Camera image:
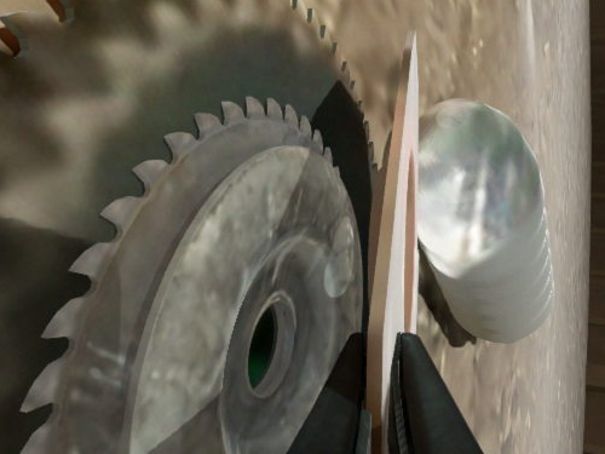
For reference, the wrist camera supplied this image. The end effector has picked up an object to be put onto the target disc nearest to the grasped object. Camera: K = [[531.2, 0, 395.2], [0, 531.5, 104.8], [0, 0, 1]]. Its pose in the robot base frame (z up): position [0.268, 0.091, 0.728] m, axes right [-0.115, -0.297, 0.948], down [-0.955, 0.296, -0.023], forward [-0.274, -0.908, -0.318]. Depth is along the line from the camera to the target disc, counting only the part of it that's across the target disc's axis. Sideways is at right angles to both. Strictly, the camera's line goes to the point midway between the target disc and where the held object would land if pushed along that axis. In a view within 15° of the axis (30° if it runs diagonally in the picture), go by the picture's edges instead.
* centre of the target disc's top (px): x=290, y=339
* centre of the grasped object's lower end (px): x=377, y=243
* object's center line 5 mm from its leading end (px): x=397, y=244
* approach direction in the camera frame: [-0.95, 0.02, 0.32]
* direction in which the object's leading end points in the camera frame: [-1.00, -0.01, 0.08]
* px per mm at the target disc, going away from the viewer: 2.1
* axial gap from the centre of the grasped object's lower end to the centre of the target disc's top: 12.9 mm
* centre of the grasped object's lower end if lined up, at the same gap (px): x=343, y=346
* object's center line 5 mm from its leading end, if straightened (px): x=396, y=244
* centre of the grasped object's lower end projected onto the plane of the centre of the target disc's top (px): x=332, y=240

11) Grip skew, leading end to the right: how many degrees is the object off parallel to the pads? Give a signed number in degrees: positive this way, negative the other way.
-83.2

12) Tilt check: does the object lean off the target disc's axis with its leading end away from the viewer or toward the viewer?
toward

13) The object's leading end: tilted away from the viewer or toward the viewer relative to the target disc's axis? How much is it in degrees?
13.8° toward

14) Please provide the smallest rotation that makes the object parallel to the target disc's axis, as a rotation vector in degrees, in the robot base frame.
[-13, 6, 0]

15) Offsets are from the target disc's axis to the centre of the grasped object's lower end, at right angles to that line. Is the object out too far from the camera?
Yes

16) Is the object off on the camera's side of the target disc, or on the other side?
the other side

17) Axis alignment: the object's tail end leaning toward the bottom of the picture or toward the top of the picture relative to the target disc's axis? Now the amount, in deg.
2.8° up

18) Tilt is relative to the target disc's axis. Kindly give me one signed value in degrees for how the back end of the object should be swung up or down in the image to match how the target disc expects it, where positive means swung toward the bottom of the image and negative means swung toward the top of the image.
+2.8°

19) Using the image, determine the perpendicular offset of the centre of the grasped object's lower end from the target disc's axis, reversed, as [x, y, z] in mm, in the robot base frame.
[-9.3, 26.5, 0.0]

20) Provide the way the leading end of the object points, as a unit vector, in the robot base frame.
[0.11, 0.22, -0.97]
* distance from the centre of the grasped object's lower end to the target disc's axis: 28.1 mm
